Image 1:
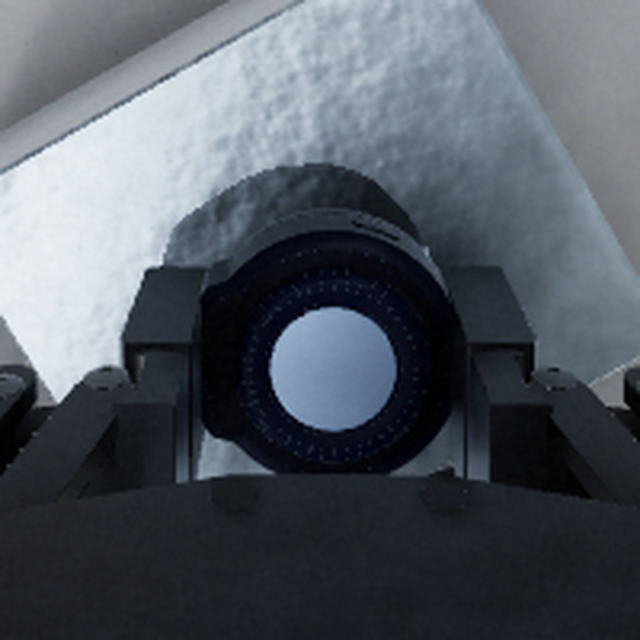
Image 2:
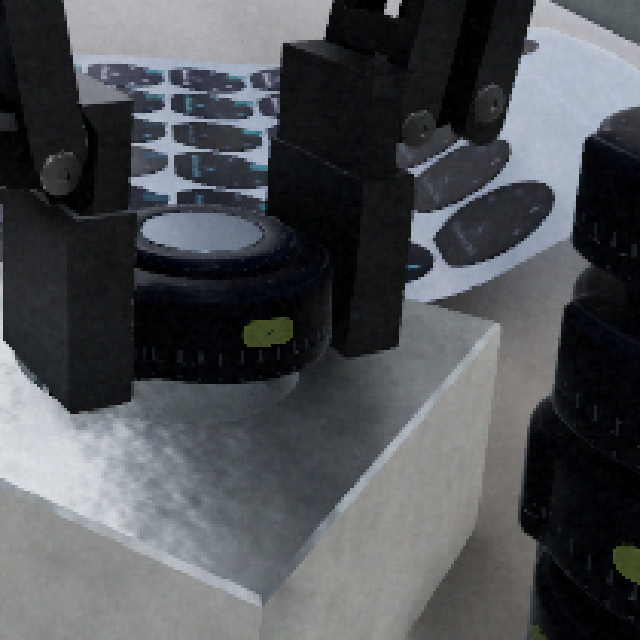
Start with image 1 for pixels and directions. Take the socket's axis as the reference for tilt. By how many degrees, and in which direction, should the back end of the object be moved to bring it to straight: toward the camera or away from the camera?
3°, away from the camera
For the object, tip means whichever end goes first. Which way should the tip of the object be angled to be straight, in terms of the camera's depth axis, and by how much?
Toward the camera, 3°
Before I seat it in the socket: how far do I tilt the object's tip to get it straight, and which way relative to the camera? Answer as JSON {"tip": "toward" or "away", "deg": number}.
{"tip": "toward", "deg": 3}
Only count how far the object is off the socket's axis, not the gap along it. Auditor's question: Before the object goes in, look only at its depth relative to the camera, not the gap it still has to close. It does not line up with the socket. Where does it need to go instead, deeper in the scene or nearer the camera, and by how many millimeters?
Nearer the camera, 3.4 mm
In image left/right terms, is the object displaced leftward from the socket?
No
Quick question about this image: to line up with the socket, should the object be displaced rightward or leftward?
It should be displaced leftward.
